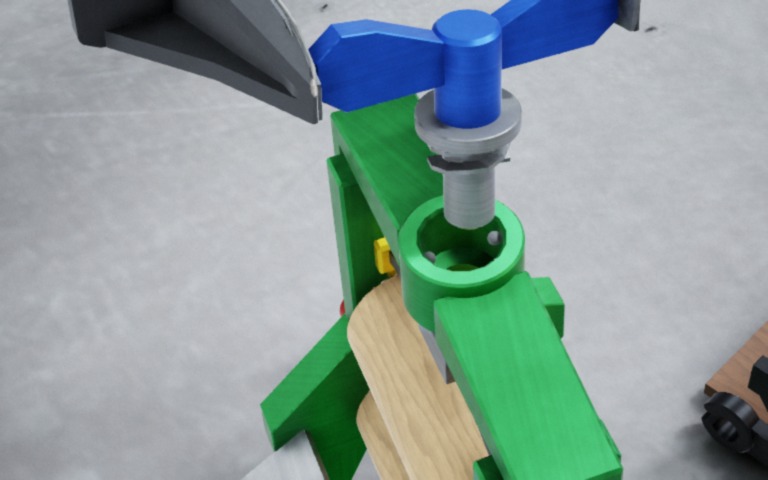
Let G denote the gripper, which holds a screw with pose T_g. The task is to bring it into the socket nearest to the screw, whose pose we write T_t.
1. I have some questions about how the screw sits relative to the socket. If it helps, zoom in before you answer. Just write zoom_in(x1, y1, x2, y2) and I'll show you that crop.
zoom_in(350, 40, 610, 300)
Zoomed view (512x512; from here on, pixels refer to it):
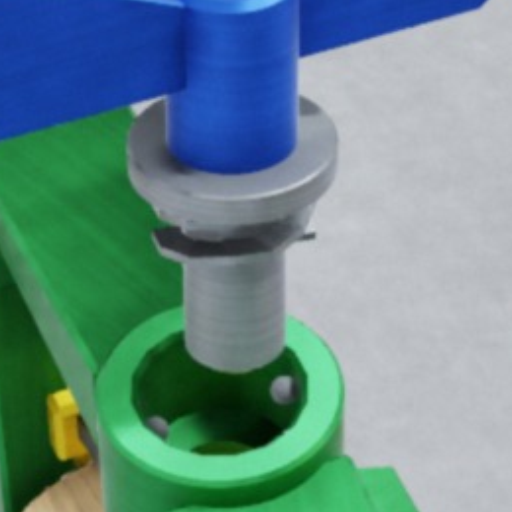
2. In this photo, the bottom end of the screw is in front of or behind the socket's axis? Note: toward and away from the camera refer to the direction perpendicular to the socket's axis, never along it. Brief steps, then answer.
Leading end at (235, 350), socket at (219, 388)
Gap along the axis ≈ 4.9 mm
Pushed straight in, it lands at (236, 377)
Its miss has a component of 10.9 px away from the viewer
Scale that way ≈ 6.23 px/mm
Offset = 10.9 / 6.23 = 1.7 mm
=> behind
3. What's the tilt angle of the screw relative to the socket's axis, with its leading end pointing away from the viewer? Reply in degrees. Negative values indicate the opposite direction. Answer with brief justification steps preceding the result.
If it were straight, the screw would be seen about 42° from end-on
It's seen about 53° from end-on
Its back end leans 53 - 42 = 11° away from the viewer, so its leading end points toward the viewer
=> -11
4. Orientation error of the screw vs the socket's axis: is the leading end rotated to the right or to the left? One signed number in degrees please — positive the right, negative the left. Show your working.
Leading end at (235, 350)
30 mm back along its center line: (232, 140)
If it were straight, that would be at (229, 171)
The difference has a component of 4.0 px to the right
At about 8.86 px/mm, that's 4.0 / 8.86 = 0.5 mm
Its back end leans asin(0.5 / 30) = 1° that way, so its leading end points to the left
=> -1
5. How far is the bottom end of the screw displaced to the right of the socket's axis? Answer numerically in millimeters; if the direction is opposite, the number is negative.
2.0
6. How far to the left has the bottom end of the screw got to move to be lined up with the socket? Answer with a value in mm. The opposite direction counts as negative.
2.0
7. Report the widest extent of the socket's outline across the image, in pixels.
167 px
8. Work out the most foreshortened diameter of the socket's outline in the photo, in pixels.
125 px
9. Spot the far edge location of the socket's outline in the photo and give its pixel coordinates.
(217, 326)
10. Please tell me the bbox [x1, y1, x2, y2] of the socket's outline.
[136, 327, 303, 452]
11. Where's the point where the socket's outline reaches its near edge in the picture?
(222, 453)
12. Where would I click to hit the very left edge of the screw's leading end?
(185, 351)
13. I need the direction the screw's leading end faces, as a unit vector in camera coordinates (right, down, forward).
[0.04, 0.79, 0.62]
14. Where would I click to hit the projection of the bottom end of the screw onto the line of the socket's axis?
(218, 361)
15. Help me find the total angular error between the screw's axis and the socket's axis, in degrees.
11°
